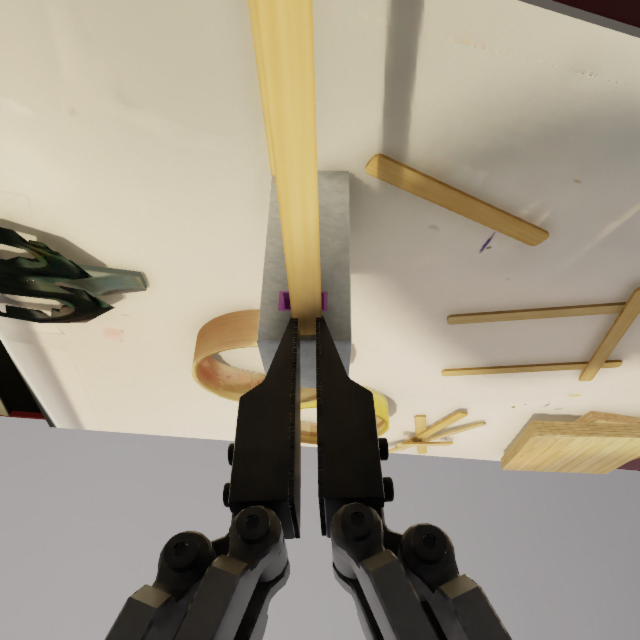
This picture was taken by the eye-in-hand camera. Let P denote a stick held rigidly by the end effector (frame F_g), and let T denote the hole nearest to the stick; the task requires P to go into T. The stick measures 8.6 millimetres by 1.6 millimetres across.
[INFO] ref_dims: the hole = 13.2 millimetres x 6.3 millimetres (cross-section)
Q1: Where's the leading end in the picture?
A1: [308, 332]
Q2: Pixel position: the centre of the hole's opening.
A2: [303, 301]
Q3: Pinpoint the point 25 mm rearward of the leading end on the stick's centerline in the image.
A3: [304, 280]
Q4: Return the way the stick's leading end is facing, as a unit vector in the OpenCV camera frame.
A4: [0.02, 0.57, 0.82]
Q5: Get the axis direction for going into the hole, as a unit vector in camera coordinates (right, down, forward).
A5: [0.01, 0.50, 0.87]
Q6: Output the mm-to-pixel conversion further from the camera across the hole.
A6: 2.6
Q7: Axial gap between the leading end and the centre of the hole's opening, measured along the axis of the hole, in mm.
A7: 2.9 mm
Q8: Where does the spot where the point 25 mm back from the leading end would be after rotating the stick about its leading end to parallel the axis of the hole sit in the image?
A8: [304, 286]
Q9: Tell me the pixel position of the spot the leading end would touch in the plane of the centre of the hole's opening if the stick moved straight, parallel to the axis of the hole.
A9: [308, 337]
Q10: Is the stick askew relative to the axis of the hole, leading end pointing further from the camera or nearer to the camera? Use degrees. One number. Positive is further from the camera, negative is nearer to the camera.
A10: -4
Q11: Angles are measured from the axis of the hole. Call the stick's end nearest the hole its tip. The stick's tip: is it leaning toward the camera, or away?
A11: toward
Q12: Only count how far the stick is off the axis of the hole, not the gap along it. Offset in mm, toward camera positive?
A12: 13.3 mm
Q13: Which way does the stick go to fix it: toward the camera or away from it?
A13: Away from the camera, 13.3 mm.
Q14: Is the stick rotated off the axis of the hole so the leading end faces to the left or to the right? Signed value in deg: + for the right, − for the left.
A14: 0
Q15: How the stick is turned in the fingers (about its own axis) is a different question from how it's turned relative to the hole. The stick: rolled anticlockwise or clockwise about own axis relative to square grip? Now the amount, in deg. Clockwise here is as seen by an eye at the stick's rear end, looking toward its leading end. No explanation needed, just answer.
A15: 0°
